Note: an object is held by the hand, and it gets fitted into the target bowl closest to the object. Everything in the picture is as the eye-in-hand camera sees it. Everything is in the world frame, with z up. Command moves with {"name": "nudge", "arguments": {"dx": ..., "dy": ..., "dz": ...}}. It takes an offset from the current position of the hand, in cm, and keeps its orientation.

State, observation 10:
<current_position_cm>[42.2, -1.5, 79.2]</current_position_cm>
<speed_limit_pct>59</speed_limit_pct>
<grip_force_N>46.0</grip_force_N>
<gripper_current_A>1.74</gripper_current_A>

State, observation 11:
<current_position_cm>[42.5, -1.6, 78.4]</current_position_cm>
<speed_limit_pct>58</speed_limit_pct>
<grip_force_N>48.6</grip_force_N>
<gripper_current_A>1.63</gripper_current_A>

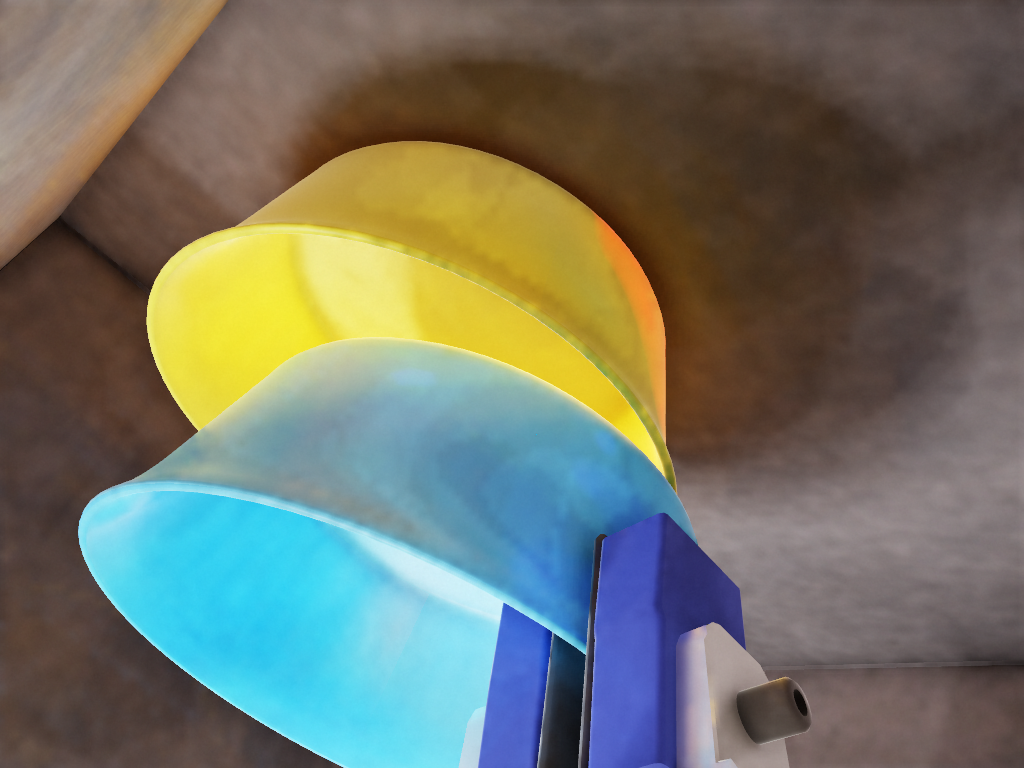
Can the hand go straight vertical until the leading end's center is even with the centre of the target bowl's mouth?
{"name": "nudge", "arguments": {"dx": 0.0, "dy": 0.0, "dz": -0.5}}

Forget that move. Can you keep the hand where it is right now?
{"name": "nudge", "arguments": {"dx": 0.0, "dy": 0.0, "dz": 0.0}}

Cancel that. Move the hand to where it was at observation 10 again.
{"name": "nudge", "arguments": {"dx": -0.3, "dy": 0.1, "dz": 0.8}}
